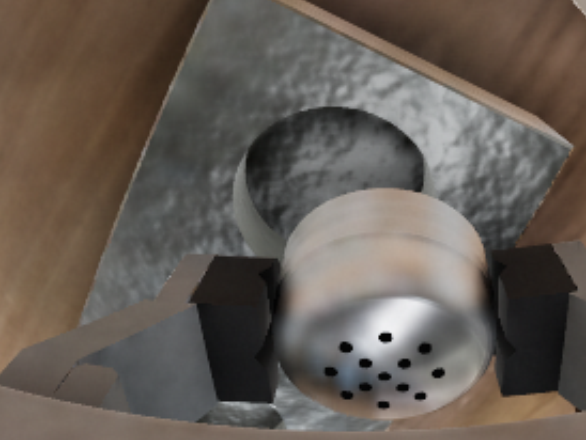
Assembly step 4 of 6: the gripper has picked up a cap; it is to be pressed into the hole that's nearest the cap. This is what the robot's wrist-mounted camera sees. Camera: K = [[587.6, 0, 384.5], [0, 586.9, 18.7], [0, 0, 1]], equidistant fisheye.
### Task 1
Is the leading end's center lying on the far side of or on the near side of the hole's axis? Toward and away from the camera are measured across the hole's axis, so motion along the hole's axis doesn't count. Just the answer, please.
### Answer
Far side
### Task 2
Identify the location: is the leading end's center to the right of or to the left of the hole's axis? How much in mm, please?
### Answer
7.3 mm right
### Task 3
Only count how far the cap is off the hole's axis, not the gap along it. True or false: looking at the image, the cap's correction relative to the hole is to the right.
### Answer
False
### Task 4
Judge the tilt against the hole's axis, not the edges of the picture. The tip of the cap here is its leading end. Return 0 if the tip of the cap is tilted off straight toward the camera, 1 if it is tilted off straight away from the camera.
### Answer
0
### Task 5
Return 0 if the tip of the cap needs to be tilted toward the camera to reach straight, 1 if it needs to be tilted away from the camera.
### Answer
1
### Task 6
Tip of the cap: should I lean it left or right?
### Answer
Left.
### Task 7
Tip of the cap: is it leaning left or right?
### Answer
Right.
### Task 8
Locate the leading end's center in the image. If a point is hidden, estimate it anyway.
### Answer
[384, 273]
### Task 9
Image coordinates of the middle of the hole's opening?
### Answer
[334, 204]
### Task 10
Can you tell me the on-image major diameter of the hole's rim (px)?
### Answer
203
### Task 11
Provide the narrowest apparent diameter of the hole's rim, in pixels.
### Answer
182
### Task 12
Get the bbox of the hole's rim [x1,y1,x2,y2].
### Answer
[233, 106, 435, 289]
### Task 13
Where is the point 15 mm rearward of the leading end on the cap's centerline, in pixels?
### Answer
[384, 337]
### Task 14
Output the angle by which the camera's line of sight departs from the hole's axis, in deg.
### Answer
24
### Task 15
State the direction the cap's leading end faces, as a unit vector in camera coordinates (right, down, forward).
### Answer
[0.00, -0.24, 0.97]
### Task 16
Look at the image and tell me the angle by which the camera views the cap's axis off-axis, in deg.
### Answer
39
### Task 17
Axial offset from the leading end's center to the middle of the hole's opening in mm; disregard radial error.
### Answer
6.0 mm
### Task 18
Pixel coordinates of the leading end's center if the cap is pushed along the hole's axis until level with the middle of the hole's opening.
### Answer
[381, 255]
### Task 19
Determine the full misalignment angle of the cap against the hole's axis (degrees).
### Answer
9
